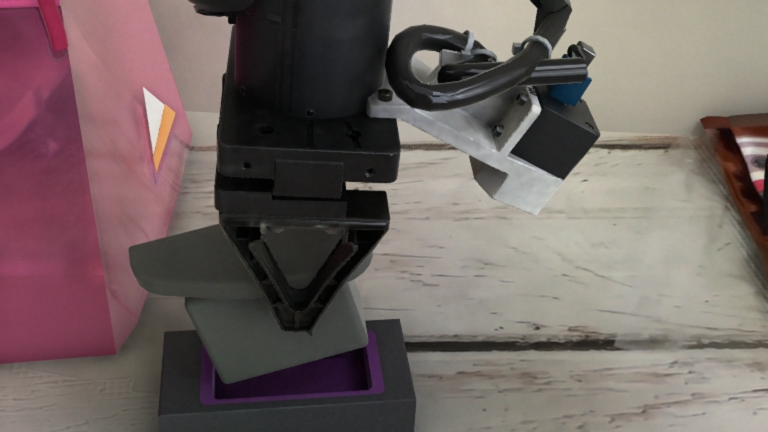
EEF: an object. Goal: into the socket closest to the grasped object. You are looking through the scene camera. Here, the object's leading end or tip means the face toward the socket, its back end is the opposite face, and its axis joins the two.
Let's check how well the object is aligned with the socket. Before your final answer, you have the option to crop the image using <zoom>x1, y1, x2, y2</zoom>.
<zoom>160, 102, 490, 432</zoom>
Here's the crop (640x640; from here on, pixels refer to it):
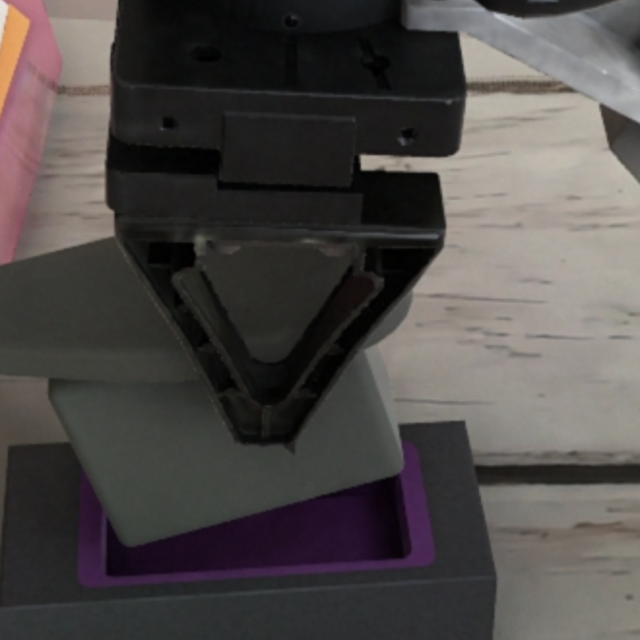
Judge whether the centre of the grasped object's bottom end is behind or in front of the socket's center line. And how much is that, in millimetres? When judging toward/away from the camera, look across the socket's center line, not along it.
behind, 3 mm
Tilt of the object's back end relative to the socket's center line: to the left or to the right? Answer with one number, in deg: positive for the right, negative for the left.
-16
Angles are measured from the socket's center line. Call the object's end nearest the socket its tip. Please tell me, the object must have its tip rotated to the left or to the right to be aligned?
To the left.
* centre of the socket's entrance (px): (254, 510)
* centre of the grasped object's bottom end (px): (261, 465)
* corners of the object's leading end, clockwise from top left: (125, 456), (391, 382), (406, 476), (124, 553)
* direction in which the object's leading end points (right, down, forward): [0.24, 0.77, 0.59]
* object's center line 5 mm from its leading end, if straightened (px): (260, 450)
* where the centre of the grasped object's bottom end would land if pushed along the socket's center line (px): (261, 500)
